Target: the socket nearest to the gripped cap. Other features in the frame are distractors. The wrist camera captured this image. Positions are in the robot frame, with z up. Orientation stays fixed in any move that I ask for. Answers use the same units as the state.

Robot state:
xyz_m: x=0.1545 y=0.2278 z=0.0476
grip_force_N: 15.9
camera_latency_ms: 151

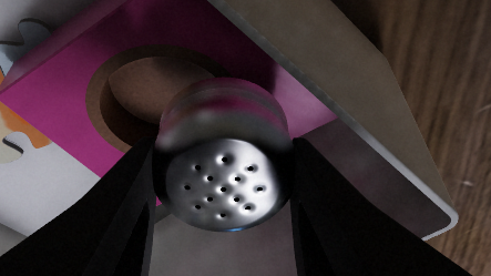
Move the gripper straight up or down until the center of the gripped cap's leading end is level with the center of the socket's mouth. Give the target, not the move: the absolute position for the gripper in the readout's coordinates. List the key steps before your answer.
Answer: Now at x=0.1545 y=0.2278 z=0.0476
Move by x=0.0000 y=0.0000 z=-0.0115
x: 0.1545 + 0.0000 = 0.1545
y: 0.2278 + 0.0000 = 0.2278
z: 0.0476 - 0.0115 = 0.0361
Final answer: x=0.1545 y=0.2278 z=0.0361
